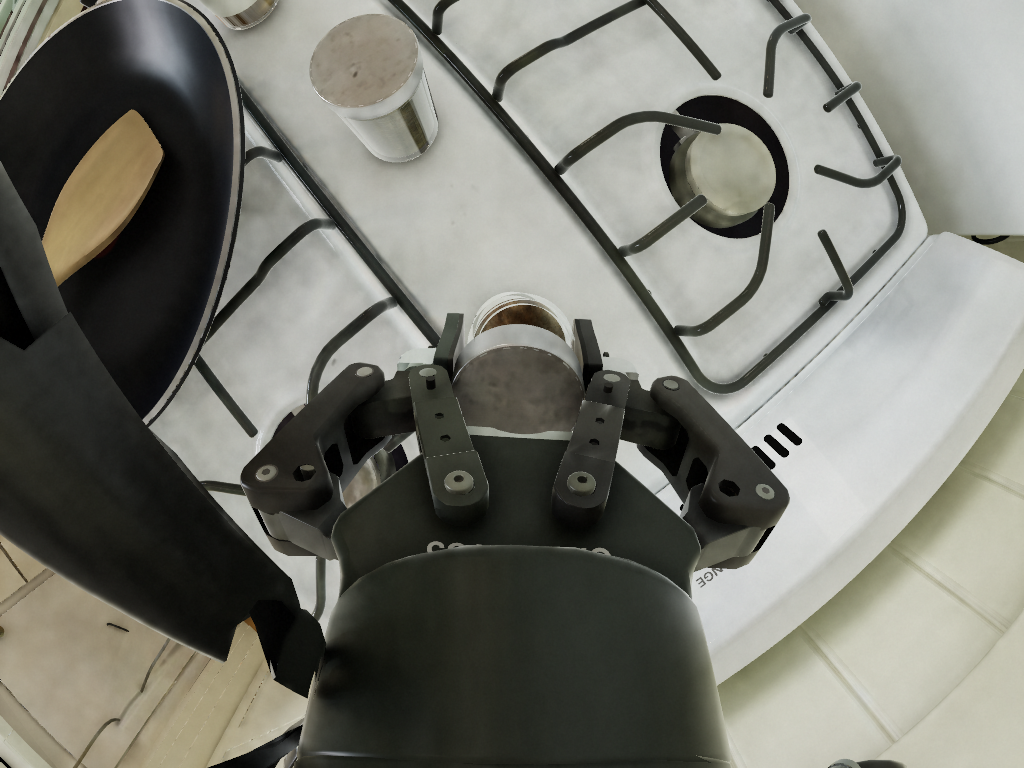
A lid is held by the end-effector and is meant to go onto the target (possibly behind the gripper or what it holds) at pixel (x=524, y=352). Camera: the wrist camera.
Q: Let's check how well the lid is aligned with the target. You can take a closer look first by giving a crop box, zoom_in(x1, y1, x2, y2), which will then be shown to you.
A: zoom_in(390, 230, 660, 500)
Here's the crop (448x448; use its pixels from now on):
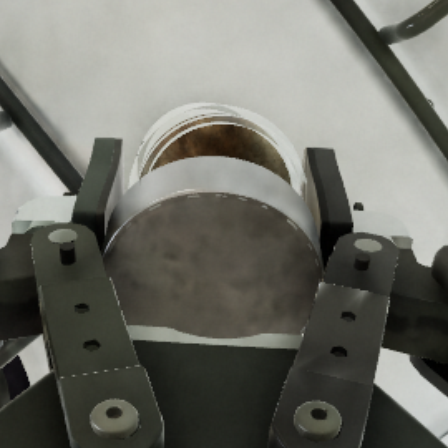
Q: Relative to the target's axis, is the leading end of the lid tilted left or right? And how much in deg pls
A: 4° right
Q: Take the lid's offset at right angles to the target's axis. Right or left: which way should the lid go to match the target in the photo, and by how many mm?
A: Right, 3.3 mm
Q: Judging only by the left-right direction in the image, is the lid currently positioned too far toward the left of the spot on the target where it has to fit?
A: Yes
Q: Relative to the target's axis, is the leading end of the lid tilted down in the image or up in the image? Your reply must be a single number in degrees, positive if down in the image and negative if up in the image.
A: -23
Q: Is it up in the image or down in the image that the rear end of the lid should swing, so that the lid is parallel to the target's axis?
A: up
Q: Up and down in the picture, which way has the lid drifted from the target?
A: Down
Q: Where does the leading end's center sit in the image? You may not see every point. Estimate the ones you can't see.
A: [211, 249]
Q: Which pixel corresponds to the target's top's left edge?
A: [134, 204]
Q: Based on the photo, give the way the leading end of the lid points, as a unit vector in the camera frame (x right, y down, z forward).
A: [0.02, -0.57, 0.82]
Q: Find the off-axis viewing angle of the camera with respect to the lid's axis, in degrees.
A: 34
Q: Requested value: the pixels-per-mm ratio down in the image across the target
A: 4.5
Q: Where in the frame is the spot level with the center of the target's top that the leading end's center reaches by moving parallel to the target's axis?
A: [208, 239]
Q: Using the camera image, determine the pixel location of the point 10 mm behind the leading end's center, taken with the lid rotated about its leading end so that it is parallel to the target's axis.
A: [214, 259]
